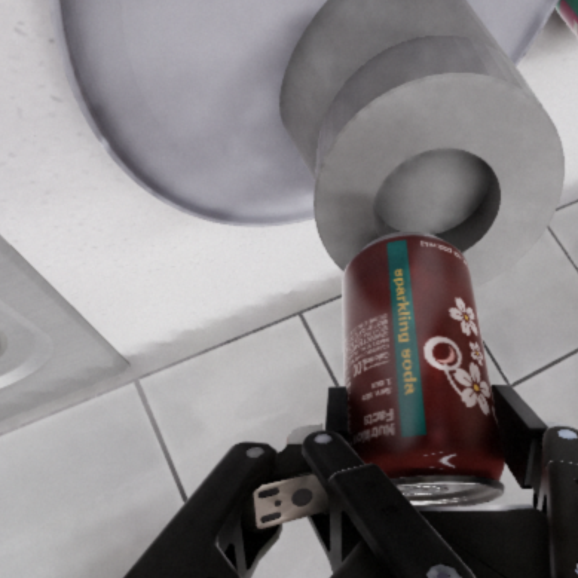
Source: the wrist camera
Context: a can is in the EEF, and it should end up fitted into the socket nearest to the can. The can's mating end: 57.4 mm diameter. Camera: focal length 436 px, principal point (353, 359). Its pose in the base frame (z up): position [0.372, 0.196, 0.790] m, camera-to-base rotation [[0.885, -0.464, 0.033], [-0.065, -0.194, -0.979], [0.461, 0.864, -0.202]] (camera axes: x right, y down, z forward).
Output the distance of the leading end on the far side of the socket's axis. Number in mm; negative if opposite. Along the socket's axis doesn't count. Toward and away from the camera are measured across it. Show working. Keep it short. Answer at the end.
Leading end at (403, 266), socket at (435, 211)
Gap along the axis ≈ 21.3 mm
Pushed straight in, it lands at (399, 237)
Its miss has a component of 17.5 px away from the camera
Scale that way ≈ 1.74 px/mm
Offset = 17.5 / 1.74 = 10.1 mm
Final answer: 10.1
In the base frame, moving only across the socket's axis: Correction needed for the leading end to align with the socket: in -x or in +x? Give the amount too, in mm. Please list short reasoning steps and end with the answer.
Move right ≈ 19.0 mm, along [0.93, 0.16, 0.33]
Move away from the camera ≈ -10.1 mm, along [-0.02, -0.88, 0.48]
x: 19.0 × 0.93 + -10.1 × -0.02 = 17.9 mm
Final answer: +x, 17.9 mm
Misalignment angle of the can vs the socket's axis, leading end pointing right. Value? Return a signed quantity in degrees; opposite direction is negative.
3
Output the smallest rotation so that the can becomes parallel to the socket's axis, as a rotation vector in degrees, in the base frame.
[-9, 1, -5]
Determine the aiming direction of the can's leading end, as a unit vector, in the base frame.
[0.41, -0.28, -0.87]
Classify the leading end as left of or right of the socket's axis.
left
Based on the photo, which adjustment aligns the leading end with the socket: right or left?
right
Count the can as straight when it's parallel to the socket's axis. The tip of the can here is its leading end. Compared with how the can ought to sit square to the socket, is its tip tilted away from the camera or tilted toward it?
Toward it
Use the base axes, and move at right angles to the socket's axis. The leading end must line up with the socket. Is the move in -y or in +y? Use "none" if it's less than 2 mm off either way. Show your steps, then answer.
Move right ≈ 19.0 mm, along [0.93, 0.16, 0.33]
Move away from the camera ≈ -10.1 mm, along [-0.02, -0.88, 0.48]
y: 19.0 × 0.16 + -10.1 × -0.88 = 11.9 mm
Final answer: +y
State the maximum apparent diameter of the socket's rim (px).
132 px
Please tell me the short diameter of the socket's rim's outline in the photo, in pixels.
108 px
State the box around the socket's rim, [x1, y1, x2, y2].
[372, 148, 500, 261]
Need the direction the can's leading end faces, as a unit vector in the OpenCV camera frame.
[-0.02, -0.89, 0.46]
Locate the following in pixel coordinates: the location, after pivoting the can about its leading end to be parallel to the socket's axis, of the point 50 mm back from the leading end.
(415, 349)
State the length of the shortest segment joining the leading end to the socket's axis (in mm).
21.5 mm
